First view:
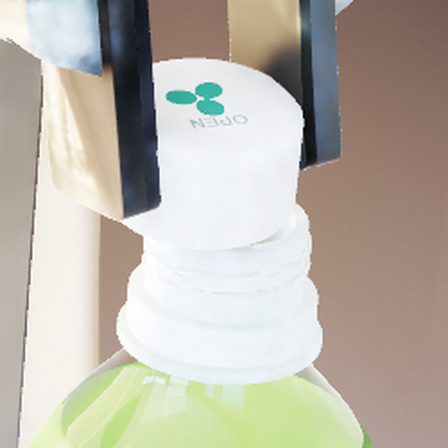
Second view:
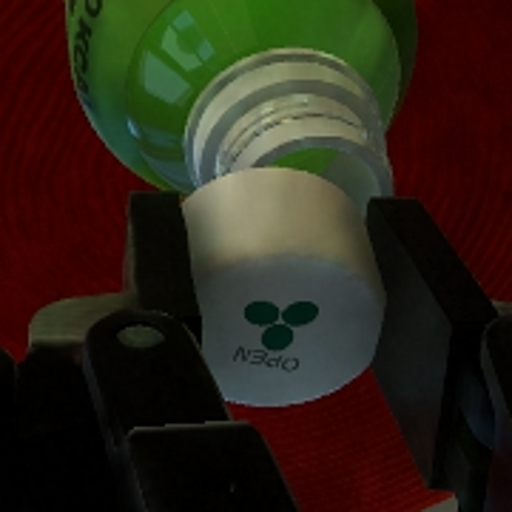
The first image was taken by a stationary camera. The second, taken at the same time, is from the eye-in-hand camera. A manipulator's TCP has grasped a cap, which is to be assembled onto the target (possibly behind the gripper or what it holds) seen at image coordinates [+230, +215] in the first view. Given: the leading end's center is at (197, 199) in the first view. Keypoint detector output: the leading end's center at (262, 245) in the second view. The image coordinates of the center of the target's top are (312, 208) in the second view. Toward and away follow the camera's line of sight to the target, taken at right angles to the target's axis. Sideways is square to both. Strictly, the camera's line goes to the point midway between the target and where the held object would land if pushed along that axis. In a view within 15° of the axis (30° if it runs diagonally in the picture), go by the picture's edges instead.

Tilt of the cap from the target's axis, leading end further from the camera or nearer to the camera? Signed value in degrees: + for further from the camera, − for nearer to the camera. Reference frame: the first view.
7
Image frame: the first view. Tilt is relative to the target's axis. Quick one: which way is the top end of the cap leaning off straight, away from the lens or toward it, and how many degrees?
Toward the lens, 7°
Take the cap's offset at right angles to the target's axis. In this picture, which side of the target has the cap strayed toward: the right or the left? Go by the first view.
It has strayed toward the left.
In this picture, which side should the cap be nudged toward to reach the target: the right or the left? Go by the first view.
It should be nudged toward the right.
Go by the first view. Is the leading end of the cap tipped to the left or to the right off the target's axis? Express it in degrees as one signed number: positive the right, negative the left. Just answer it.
-1
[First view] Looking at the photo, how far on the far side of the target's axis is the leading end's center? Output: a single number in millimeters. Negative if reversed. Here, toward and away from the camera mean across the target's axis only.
-7.0
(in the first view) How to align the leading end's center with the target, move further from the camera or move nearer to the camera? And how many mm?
7.0 mm further
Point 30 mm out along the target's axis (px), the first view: (245, 40)
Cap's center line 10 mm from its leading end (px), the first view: (203, 145)
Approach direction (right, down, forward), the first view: [-0.10, 0.91, 0.41]
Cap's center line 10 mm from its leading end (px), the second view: (271, 294)
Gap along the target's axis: 5.5 mm
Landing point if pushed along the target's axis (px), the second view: (255, 224)
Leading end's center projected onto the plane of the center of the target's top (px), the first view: (194, 231)
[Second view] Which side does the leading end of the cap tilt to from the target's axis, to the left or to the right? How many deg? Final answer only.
6° right
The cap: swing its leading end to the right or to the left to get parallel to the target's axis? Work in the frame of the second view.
Left
